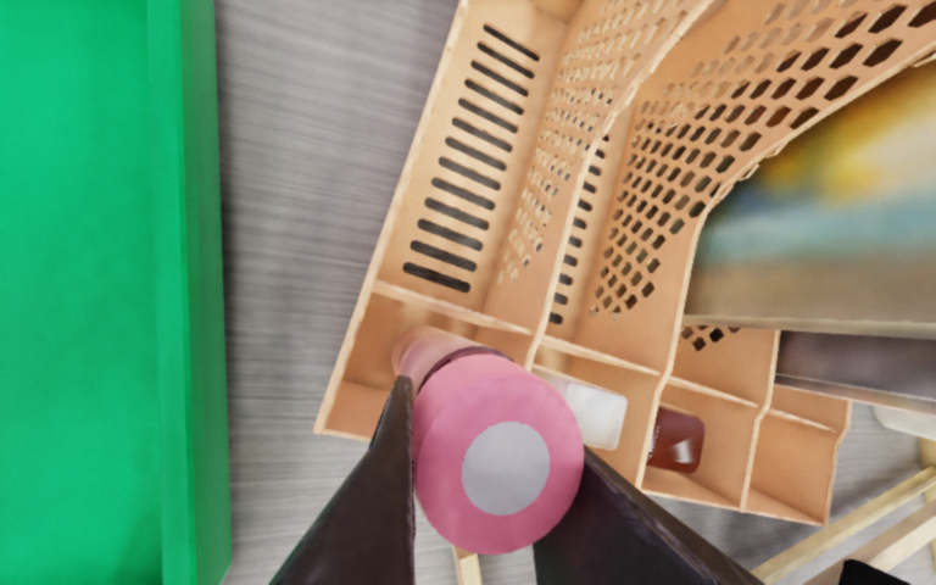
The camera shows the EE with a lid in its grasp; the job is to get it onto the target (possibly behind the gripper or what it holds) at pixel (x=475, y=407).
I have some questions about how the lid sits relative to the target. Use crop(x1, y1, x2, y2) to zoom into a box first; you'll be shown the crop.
crop(250, 305, 530, 585)
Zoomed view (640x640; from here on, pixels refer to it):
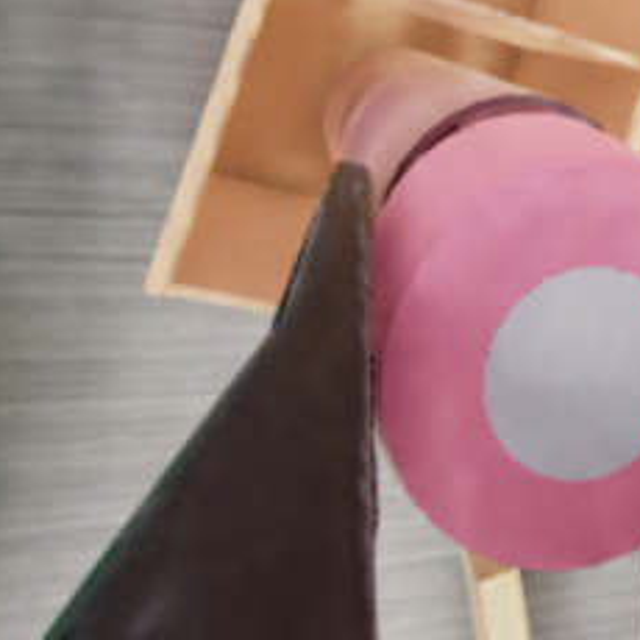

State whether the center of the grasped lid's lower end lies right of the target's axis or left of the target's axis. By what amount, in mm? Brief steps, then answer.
Leading end at (525, 275), target at (514, 235)
Gap along the axis ≈ 7.8 mm
Pushed straight on, it lands at (508, 256)
Its miss has a component of 6.7 px left
Scale that way ≈ 6.5 px/mm
Offset = 6.7 / 6.5 = 1.0 mm
=> 1.0 mm left

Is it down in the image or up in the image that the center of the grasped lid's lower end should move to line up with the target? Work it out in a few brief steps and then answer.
Leading end at (525, 275), target at (514, 235)
Gap along the axis ≈ 7.8 mm
Pushed straight on, it lands at (508, 256)
Its miss has a component of 20.1 px down in the image
Scale that way ≈ 6.89 px/mm
Offset = 20.1 / 6.89 = 2.9 mm
=> up

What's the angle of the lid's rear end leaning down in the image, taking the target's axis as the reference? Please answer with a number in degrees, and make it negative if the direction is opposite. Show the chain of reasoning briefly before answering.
Leading end at (525, 275)
20 mm back along its center line: (571, 348)
If it were straight, that would be at (585, 341)
The difference has a component of 6.3 px down in the image
At about 9.27 px/mm, that's 6.3 / 9.27 = 0.7 mm
Its rear end leans asin(0.7 / 20) = 2° that way, so its leading end points up in the image
=> 2

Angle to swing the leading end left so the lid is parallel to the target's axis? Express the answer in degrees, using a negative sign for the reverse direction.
4

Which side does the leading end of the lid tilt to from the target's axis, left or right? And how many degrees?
4° right
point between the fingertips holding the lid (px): (543, 205)
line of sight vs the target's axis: 25°
